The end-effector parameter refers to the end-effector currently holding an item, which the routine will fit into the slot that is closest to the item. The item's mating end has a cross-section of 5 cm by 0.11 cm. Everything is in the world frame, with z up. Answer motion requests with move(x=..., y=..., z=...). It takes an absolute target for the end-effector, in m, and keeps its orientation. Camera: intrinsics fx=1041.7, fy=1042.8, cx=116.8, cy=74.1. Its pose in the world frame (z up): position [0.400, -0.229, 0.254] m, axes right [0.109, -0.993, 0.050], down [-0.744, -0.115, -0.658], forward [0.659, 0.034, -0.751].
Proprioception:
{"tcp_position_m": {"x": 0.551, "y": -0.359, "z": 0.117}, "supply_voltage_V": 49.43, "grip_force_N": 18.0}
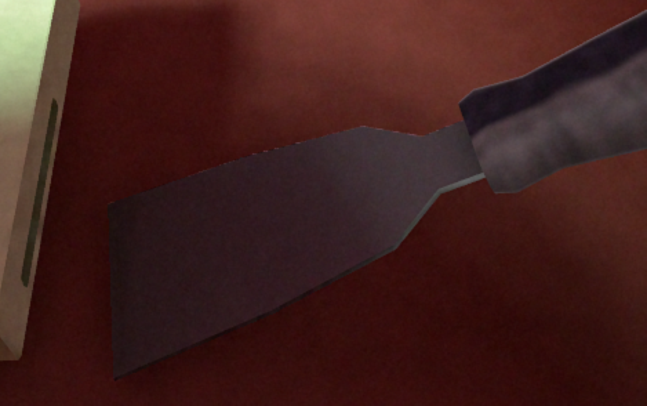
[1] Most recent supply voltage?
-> 49.43 V

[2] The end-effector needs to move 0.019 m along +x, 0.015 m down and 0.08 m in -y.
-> move(x=0.570, y=-0.439, z=0.102)
